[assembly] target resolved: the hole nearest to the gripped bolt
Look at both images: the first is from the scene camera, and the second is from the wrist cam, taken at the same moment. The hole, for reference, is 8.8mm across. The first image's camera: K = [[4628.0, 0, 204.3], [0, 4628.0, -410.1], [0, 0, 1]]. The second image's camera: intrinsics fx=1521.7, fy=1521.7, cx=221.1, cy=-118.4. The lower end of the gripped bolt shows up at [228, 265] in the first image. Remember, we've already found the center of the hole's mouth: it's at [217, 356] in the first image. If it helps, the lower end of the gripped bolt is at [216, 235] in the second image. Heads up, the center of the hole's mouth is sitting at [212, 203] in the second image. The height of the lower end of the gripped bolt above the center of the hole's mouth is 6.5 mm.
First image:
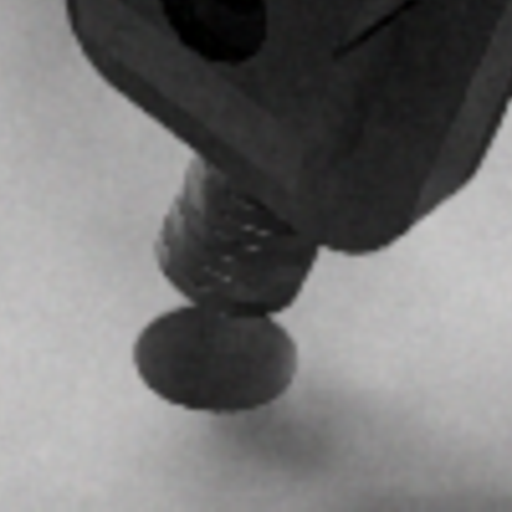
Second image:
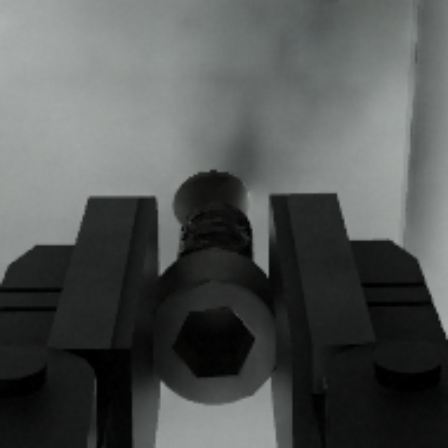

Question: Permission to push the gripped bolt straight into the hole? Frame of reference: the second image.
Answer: Not yet. Tilt the gripped bolt's back end 4° right and 16° farther from the camera, pivoting on its leading end. Then push it straight in.

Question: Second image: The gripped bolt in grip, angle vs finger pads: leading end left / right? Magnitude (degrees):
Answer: Right, 1°
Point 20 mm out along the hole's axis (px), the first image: [232, 62]
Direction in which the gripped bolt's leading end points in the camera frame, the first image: [-0.31, 0.77, 0.56]
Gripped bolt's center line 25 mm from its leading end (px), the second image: [213, 328]
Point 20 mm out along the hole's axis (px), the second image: [227, 316]
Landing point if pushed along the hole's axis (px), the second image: [211, 201]
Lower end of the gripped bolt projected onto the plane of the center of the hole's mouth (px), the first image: [223, 358]

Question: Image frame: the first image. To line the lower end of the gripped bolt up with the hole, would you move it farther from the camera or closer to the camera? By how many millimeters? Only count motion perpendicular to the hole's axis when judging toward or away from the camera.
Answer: Farther, 0.2 mm
